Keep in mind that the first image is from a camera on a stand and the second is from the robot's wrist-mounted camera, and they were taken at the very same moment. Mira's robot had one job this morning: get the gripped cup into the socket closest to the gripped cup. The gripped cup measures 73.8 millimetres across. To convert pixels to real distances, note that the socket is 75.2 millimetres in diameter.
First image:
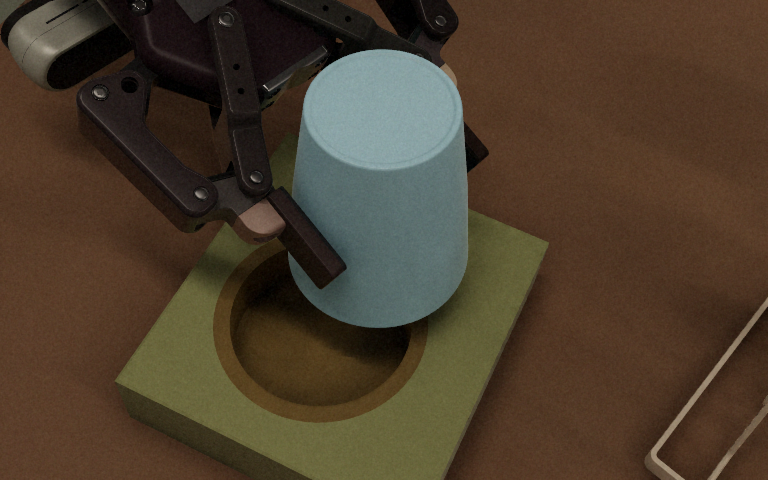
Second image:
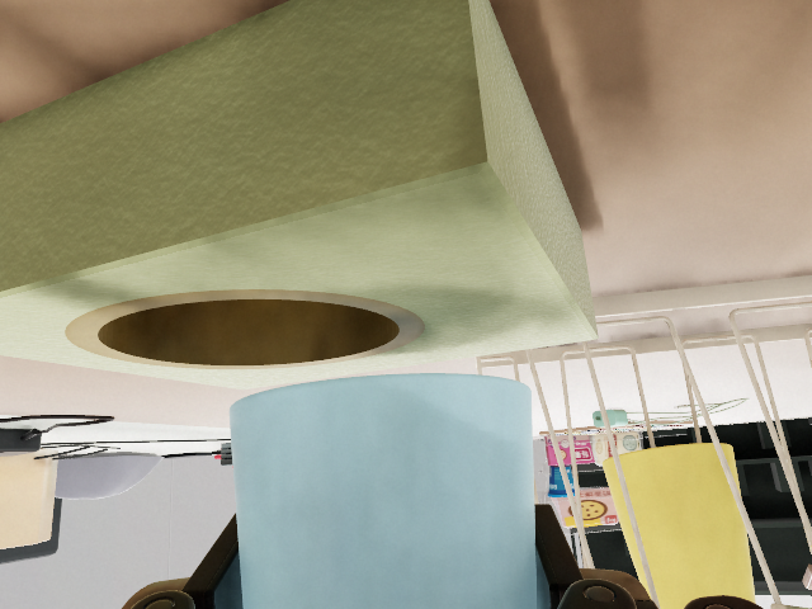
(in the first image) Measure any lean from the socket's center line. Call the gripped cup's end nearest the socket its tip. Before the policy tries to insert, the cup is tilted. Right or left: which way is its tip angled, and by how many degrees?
Right, 2 degrees
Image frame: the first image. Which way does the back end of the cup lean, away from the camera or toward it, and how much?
Away from the camera, 2 degrees.
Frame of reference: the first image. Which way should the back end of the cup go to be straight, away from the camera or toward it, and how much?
Toward the camera, 2 degrees.
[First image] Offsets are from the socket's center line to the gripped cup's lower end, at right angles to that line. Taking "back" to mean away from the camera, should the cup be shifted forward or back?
forward
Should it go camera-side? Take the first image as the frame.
Yes.
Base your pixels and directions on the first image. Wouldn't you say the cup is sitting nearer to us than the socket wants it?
No
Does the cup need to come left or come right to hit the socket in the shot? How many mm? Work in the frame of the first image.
Left, 21.4 mm
